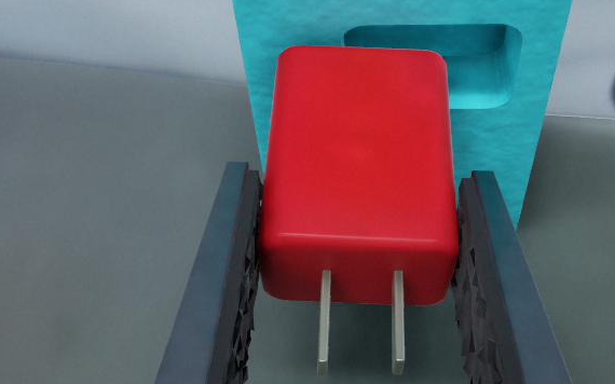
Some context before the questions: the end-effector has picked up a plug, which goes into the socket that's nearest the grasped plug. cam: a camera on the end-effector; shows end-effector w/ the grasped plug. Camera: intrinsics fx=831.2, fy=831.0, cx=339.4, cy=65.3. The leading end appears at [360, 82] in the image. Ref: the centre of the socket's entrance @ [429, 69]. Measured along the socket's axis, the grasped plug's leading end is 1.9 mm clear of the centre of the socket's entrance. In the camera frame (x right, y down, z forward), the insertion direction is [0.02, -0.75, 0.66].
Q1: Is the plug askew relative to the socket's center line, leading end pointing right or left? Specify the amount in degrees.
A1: 1° right
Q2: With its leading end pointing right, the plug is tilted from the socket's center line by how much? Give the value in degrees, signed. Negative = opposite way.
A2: 1
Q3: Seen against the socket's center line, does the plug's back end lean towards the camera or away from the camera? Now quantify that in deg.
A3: 1° away
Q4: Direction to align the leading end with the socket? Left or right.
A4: right
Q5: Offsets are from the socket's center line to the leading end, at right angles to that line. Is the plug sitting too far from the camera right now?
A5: Yes
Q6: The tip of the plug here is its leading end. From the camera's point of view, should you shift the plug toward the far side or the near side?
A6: The near side
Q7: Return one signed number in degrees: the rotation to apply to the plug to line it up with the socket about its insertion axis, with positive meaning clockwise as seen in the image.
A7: -3
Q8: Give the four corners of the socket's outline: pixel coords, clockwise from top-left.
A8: [339, 25], [526, 23], [509, 108], [343, 109]
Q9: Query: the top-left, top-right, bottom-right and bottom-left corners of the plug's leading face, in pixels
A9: [277, 40], [448, 47], [435, 119], [281, 113]
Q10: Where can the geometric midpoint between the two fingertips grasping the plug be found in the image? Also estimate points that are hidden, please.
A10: [357, 220]
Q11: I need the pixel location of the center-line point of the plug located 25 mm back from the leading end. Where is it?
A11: [358, 178]
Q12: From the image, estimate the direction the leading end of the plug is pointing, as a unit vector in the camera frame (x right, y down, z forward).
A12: [0.03, -0.76, 0.65]
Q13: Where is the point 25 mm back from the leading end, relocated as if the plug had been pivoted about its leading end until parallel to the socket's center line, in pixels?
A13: [360, 177]
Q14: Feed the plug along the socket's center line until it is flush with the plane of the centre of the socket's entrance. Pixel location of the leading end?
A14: [360, 75]
